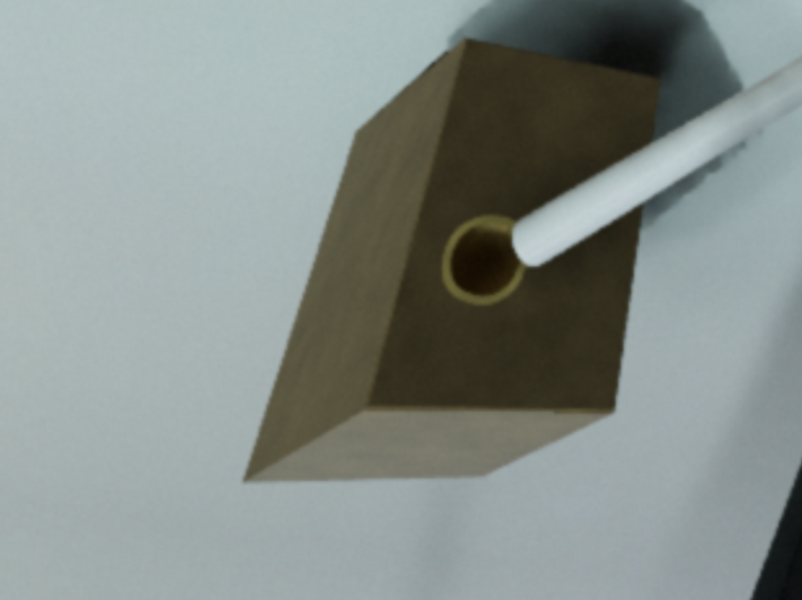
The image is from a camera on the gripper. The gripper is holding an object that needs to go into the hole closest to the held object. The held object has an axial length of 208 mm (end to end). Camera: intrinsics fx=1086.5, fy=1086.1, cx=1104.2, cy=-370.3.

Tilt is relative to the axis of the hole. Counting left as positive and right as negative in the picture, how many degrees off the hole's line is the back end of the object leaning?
-17°

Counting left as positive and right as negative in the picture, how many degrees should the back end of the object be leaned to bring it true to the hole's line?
17°

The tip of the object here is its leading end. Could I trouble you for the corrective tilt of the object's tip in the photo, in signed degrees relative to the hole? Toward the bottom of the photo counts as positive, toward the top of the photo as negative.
-17°

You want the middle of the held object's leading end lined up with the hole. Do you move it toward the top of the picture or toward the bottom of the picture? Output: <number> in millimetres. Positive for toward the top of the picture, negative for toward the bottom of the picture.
+2

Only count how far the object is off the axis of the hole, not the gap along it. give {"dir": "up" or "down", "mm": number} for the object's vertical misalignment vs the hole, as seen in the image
{"dir": "down", "mm": 2}

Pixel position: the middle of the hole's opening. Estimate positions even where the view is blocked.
(487, 258)

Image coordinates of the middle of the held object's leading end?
(530, 242)

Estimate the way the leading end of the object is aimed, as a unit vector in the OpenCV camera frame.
[-0.86, 0.52, 0.02]

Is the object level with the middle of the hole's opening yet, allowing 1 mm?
no

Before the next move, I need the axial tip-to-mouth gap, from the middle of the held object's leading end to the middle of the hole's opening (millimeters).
15 mm

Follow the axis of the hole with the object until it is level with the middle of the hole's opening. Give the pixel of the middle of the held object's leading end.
(486, 270)
